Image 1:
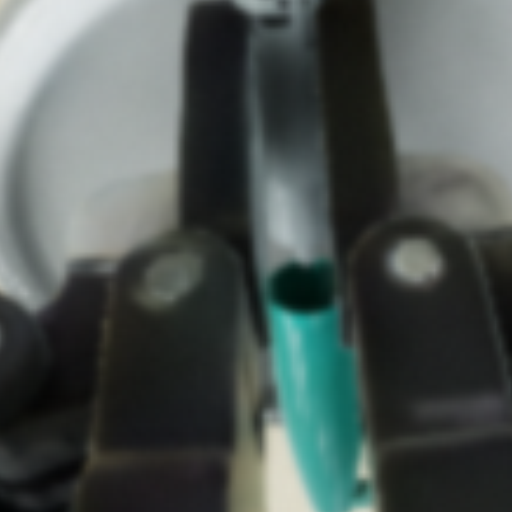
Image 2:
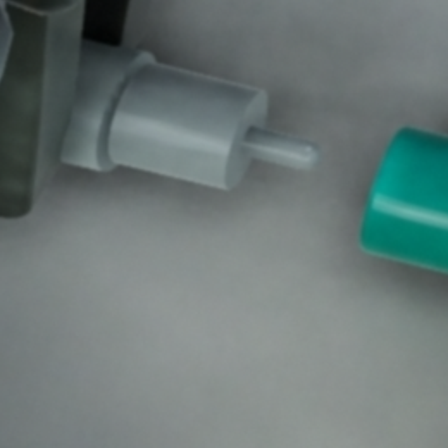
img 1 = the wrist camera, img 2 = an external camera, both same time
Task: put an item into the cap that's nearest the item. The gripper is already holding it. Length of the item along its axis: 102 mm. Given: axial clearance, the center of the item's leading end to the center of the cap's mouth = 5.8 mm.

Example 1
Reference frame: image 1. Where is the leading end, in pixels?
(307, 262)
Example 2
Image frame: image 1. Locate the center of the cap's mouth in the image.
(308, 285)
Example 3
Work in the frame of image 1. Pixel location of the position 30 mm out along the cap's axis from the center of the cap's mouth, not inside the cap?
(289, 106)
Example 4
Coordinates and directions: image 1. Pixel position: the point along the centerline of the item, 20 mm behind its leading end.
(295, 142)
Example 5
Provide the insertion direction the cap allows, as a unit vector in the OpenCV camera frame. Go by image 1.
[0.03, 0.81, 0.59]
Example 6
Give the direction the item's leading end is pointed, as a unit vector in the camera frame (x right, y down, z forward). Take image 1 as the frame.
[0.03, 0.81, 0.58]
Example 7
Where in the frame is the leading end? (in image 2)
(321, 158)
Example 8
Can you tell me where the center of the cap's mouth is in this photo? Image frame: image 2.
(382, 187)
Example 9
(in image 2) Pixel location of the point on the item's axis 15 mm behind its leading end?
(149, 115)
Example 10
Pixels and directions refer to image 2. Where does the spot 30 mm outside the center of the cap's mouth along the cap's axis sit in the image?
(39, 102)
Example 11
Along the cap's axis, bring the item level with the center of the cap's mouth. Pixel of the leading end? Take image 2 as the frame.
(384, 174)
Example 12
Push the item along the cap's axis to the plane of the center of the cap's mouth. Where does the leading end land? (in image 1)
(311, 294)
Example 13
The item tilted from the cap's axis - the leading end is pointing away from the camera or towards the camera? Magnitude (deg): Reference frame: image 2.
0 degrees
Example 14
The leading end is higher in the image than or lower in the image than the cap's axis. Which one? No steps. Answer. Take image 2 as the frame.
Higher
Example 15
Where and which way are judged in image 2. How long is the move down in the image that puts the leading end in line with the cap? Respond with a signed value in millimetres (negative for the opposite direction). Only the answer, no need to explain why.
+1.2
